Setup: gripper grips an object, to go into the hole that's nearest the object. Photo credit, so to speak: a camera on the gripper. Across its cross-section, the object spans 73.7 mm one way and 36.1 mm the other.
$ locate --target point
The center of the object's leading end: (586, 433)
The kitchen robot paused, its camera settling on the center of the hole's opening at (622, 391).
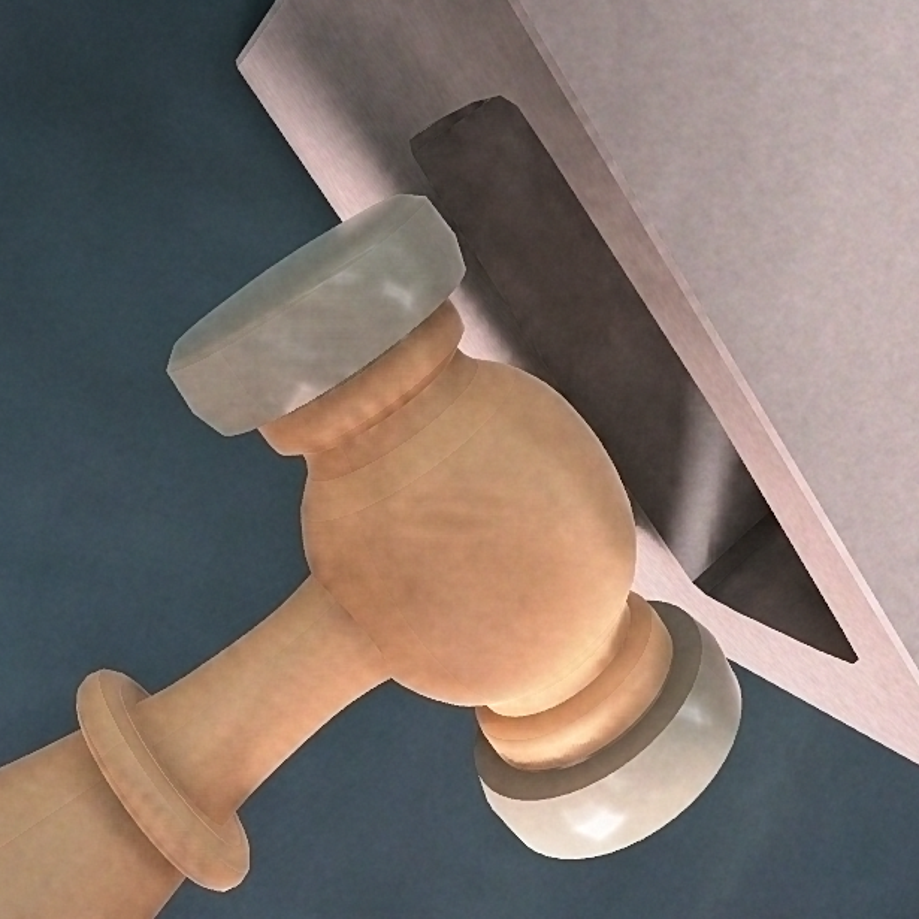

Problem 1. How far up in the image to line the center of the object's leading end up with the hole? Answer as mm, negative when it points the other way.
1
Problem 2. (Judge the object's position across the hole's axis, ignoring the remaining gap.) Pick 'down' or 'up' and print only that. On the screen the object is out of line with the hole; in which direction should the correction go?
up
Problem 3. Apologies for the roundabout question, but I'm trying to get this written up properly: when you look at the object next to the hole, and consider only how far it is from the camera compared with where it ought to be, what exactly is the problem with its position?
It's too far from the camera
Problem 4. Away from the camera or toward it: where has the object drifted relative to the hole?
Away from it
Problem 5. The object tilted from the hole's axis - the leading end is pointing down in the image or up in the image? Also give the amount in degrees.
0 degrees
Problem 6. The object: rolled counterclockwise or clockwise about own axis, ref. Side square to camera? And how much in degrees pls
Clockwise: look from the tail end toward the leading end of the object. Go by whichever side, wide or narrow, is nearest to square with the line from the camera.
clockwise, 22 degrees
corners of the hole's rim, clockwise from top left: (398, 138), (512, 82), (876, 678), (693, 590)
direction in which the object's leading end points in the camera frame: [0.77, -0.58, 0.27]
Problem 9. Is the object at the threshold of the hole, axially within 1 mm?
no
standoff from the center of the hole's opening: 5 mm
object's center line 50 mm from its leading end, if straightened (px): (242, 718)
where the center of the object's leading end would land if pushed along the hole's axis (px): (616, 407)
